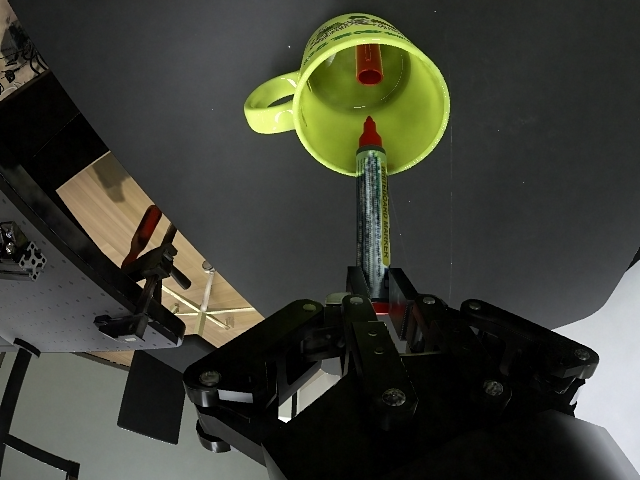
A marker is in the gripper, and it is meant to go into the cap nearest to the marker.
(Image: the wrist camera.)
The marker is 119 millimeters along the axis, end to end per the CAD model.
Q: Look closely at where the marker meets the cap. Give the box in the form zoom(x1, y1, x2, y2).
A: zoom(300, 60, 430, 190)
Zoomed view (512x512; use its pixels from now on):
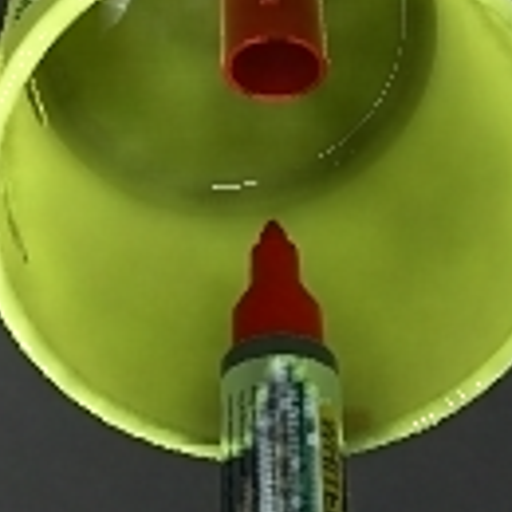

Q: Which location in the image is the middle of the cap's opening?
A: (275, 69)

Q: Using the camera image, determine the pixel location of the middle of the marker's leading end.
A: (272, 220)

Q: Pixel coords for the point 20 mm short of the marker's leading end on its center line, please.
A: (277, 325)

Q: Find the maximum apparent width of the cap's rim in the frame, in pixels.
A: 89 px

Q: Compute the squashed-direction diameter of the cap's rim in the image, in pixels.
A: 55 px

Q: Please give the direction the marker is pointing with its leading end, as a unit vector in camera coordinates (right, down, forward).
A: [0.03, -0.97, 0.25]

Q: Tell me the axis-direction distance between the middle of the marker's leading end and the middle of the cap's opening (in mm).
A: 30.0 mm

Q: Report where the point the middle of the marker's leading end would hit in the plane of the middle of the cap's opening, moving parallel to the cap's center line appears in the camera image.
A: (265, 78)

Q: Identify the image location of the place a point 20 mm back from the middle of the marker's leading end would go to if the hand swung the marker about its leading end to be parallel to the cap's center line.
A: (276, 329)

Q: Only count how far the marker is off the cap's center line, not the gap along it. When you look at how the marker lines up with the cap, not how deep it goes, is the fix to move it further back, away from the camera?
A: No

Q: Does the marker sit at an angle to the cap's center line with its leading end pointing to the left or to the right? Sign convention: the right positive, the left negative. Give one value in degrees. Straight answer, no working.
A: 0

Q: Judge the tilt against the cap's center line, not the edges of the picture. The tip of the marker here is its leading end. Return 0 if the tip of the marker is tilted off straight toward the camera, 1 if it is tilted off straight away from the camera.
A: 1
